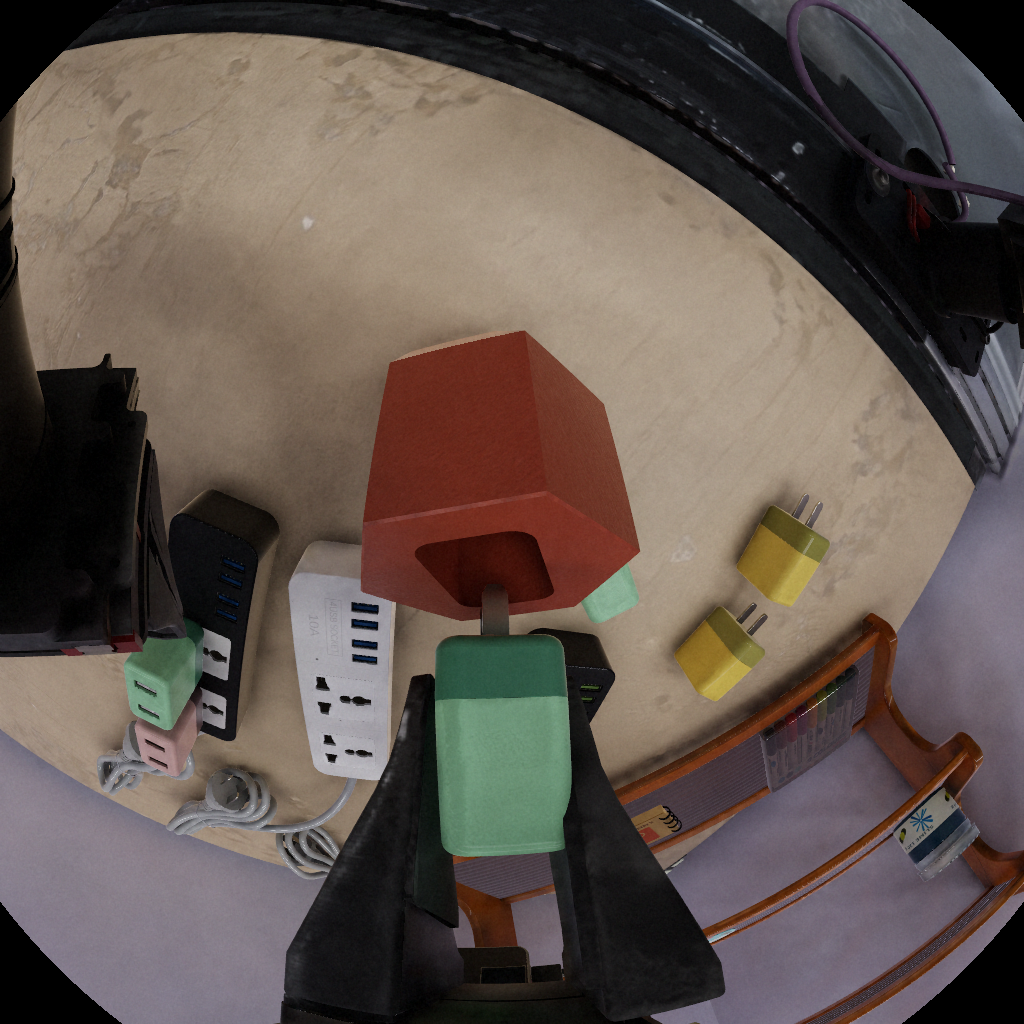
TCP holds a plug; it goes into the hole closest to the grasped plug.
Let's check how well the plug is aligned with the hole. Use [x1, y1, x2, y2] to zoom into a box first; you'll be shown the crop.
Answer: [260, 470, 770, 980]
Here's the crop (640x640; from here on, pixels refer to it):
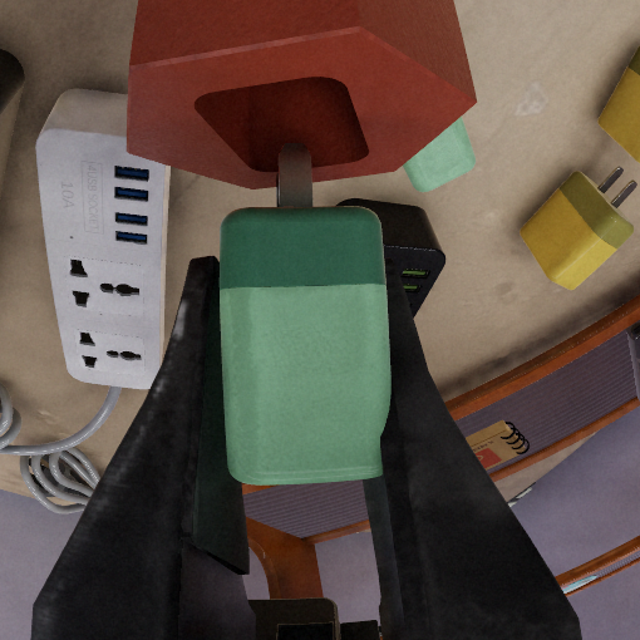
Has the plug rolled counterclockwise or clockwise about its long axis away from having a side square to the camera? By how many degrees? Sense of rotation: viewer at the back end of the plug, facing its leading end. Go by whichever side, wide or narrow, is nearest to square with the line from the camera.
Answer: clockwise, 4°
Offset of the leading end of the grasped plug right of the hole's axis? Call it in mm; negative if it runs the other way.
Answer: 0.1
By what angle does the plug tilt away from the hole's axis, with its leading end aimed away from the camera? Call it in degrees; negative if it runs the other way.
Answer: -1
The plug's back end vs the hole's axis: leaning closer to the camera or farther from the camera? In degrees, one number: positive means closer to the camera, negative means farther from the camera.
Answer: -1
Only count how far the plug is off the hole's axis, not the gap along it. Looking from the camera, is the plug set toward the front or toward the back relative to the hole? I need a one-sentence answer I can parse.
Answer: It is set toward the back.
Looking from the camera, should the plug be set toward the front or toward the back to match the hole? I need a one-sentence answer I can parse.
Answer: It should be set toward the front.
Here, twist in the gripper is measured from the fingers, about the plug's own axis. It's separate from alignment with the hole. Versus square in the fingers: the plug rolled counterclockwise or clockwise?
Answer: clockwise
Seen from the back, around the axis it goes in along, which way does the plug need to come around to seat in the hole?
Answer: Counterclockwise
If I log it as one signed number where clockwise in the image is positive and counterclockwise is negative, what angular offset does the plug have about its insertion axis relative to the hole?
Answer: 18°
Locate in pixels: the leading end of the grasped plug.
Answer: [292, 155]
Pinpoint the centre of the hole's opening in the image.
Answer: [290, 133]
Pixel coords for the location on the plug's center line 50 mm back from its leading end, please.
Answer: [301, 404]
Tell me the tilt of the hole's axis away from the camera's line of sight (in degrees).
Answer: 66°
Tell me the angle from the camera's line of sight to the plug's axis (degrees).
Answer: 69°
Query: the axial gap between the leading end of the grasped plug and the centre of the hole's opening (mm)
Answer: 2.9 mm
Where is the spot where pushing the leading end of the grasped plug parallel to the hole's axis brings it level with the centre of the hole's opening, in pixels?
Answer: [291, 142]
